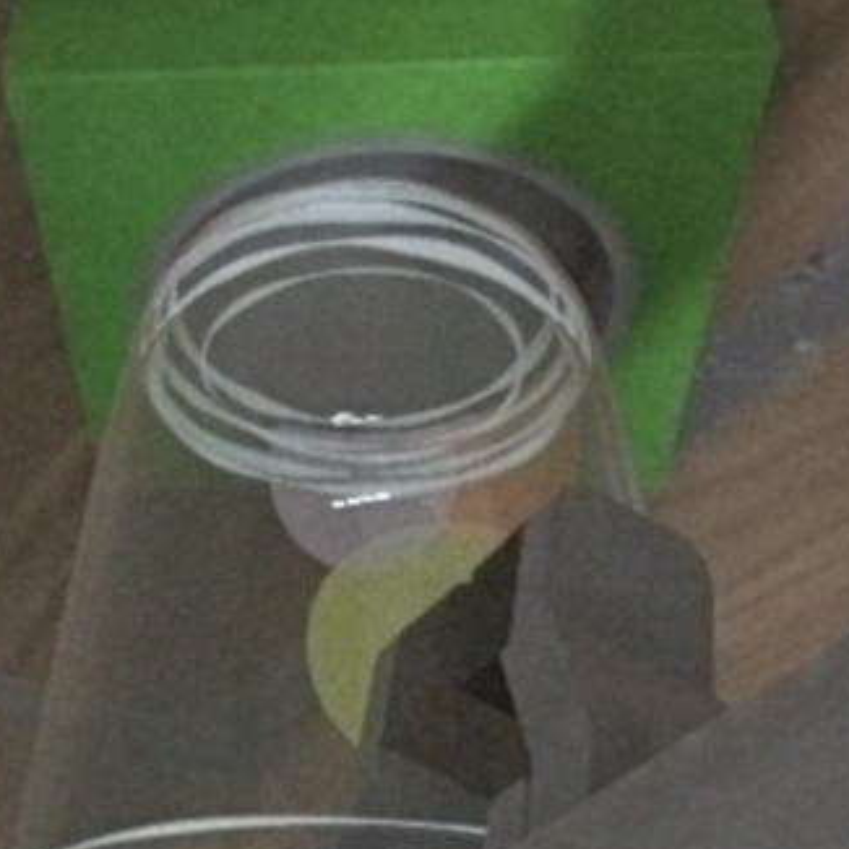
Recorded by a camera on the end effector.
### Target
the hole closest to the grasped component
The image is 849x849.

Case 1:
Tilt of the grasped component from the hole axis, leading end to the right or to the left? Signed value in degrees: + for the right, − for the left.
1
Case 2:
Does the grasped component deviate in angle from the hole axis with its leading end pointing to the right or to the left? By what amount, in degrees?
1° right
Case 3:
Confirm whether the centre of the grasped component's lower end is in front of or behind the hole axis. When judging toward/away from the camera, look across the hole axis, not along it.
in front
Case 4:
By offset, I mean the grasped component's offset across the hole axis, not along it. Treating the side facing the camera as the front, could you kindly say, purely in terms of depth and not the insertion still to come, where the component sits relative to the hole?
In front of it
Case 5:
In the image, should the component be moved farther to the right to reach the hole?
Yes
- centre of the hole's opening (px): (384, 310)
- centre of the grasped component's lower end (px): (361, 304)
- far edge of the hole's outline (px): (387, 437)
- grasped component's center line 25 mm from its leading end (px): (361, 450)
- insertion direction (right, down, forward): [0.06, -0.78, 0.63]
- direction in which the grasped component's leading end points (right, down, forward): [0.08, -0.78, 0.62]
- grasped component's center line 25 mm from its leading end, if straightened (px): (364, 449)
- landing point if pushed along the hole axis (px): (361, 295)
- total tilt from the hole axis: 1°
